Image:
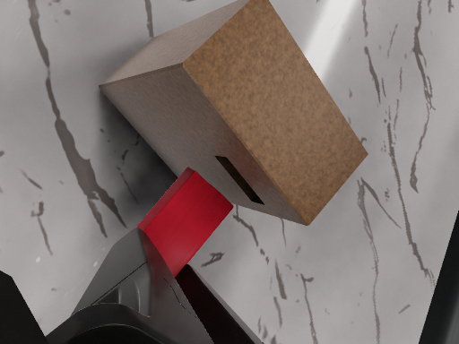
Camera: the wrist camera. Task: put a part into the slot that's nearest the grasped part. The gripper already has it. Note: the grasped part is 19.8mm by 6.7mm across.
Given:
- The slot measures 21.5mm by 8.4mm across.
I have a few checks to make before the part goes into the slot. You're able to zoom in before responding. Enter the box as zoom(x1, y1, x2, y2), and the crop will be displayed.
zoom(130, 120, 290, 280)
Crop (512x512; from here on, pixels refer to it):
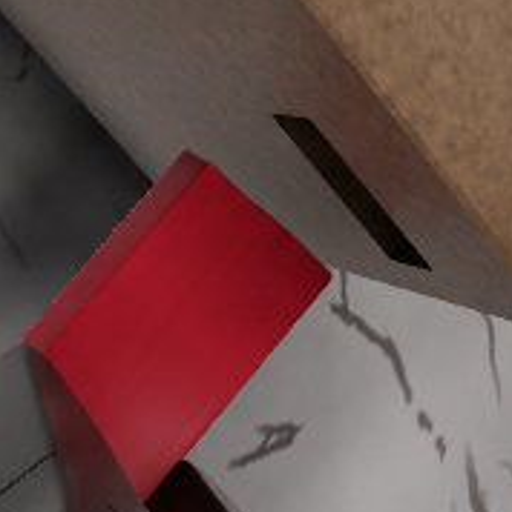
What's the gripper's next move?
Tilt the part's back end 3° to the left and 10° nearer to the camera, pivoting on its leading end. Roll it 4° anticlockwise, as seen from its back end. Shift the part 5.4 mm to the right and 4.7 mm nearer to the camera. Then guide it straight in.
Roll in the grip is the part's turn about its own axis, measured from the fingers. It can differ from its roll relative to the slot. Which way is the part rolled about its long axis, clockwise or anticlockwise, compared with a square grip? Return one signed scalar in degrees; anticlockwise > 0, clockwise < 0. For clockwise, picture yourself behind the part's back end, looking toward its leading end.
2
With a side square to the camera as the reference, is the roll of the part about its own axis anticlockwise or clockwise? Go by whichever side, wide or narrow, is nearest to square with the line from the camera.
clockwise
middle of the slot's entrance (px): [352, 192]
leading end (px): [262, 210]
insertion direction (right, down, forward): [0.66, -0.70, 0.29]
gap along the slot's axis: 6.5 mm
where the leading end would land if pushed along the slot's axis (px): [304, 166]
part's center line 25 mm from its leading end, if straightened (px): [90, 391]
